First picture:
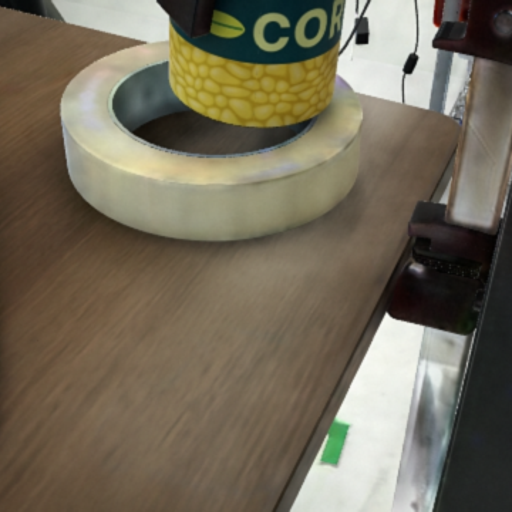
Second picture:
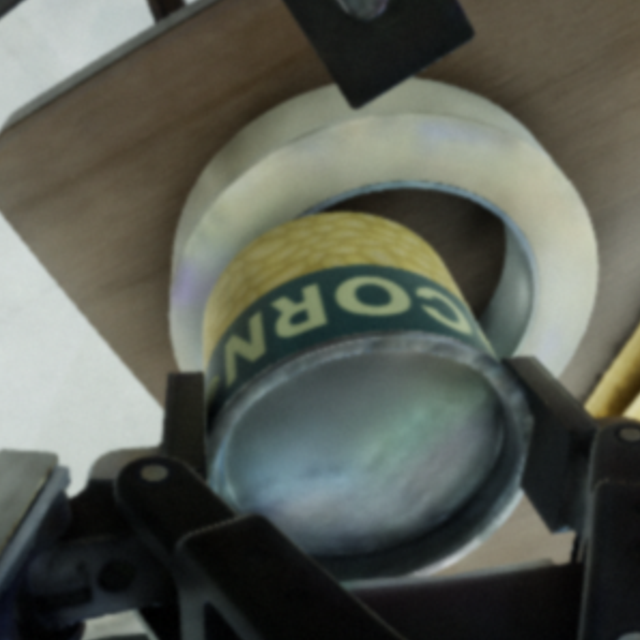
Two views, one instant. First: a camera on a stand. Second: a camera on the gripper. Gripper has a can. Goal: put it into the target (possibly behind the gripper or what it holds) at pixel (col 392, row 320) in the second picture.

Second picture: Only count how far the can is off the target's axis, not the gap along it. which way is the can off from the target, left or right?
left

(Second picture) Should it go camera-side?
No.

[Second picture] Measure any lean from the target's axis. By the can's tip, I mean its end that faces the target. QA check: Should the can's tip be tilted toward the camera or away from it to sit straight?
The tip should be tilted 4° toward the camera.

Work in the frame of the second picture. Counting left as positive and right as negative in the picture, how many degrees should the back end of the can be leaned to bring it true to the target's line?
2°
